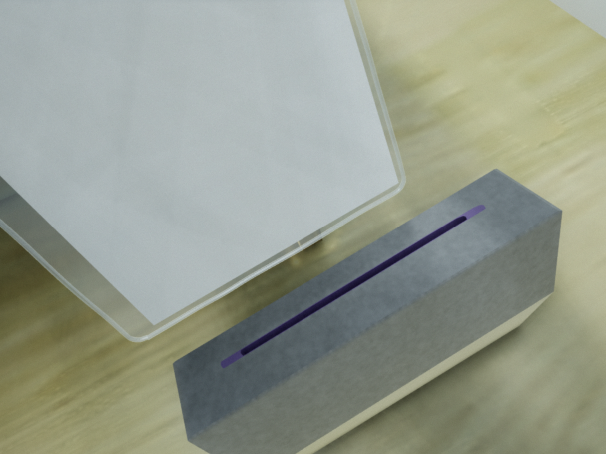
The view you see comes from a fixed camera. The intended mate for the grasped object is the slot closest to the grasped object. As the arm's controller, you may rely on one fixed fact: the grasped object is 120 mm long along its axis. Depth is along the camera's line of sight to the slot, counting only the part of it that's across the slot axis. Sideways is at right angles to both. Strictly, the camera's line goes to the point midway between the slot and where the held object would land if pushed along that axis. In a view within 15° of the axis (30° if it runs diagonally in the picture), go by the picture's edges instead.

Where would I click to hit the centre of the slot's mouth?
(355, 283)

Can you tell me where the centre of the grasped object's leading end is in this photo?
(276, 265)

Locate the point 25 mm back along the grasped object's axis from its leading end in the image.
(225, 184)

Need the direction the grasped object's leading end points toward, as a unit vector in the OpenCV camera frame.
[0.37, 0.70, 0.62]

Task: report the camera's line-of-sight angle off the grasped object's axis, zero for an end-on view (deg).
51

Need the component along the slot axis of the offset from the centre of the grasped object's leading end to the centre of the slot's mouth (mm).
25.8

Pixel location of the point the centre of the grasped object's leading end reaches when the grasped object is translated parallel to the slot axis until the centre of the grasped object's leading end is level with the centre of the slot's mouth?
(312, 319)

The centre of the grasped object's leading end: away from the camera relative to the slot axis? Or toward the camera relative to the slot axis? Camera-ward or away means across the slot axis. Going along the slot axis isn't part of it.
toward

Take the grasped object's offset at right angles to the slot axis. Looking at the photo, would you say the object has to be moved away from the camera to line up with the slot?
Yes

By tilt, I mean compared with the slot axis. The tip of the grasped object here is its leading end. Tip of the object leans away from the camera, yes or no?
No

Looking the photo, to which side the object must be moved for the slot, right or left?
Right

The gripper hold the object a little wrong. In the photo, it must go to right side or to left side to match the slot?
Right side

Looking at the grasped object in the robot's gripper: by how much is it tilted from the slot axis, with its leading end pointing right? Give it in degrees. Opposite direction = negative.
0
